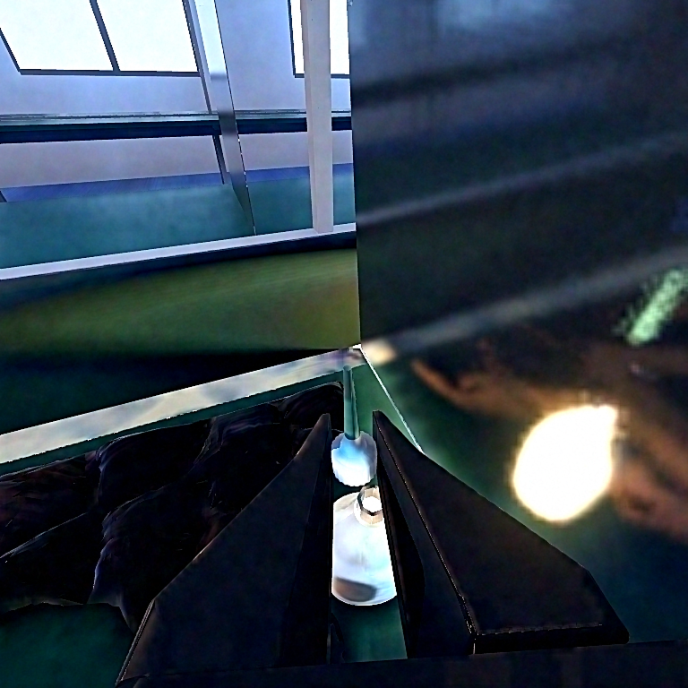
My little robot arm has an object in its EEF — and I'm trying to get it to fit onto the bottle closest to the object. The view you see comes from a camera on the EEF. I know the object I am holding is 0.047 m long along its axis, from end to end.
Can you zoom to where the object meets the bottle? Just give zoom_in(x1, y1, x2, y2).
zoom_in(220, 380, 430, 590)
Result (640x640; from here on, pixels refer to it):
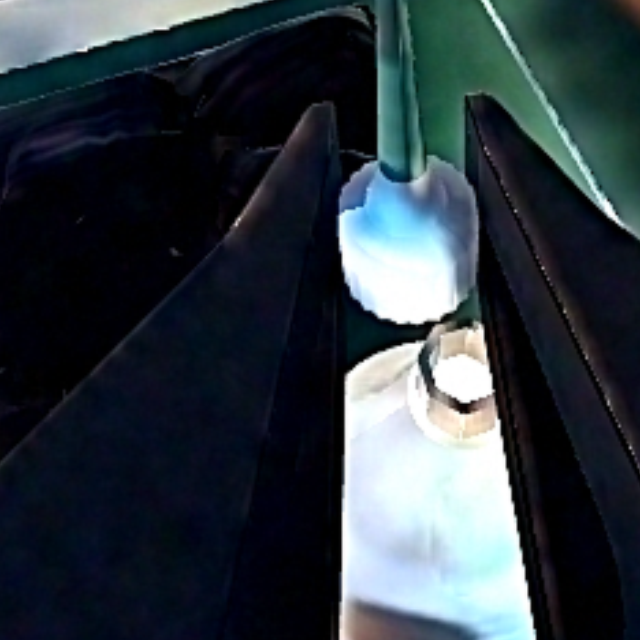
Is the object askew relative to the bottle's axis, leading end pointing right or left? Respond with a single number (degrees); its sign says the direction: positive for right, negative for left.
4
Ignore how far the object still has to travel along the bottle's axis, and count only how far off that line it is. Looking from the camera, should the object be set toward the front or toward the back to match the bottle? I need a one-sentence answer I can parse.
It should be set toward the front.
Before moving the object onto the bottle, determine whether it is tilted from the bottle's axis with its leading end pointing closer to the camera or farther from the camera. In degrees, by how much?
Closer, 1°
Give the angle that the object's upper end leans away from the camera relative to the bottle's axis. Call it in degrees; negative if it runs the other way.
1
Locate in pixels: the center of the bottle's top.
(465, 363)
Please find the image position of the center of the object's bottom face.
(410, 258)
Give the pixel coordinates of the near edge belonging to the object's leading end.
(402, 326)
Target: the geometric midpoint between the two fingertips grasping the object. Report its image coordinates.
(401, 137)
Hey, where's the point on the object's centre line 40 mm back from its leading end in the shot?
(391, 17)
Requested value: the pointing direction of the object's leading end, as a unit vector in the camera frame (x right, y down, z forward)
[0.06, 0.79, 0.61]
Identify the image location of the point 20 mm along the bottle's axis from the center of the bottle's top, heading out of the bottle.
(476, 283)
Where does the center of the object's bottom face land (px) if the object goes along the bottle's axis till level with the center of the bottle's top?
(406, 342)
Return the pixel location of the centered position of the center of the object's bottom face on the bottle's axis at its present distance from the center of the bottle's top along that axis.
(476, 281)
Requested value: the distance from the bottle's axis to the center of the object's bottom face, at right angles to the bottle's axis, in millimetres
8.0 mm
